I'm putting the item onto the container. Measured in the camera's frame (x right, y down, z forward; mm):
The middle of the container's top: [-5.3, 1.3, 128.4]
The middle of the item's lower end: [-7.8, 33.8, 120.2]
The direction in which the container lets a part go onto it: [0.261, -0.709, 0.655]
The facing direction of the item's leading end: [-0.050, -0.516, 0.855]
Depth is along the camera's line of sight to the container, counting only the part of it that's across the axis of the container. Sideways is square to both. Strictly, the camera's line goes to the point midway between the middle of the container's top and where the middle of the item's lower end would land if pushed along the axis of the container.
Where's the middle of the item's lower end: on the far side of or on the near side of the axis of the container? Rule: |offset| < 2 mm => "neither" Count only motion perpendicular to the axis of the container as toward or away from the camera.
Far side
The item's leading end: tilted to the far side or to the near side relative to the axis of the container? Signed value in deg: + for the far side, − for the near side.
20
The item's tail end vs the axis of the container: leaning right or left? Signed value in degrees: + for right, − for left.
13
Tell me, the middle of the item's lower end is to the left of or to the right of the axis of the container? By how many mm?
9 mm right
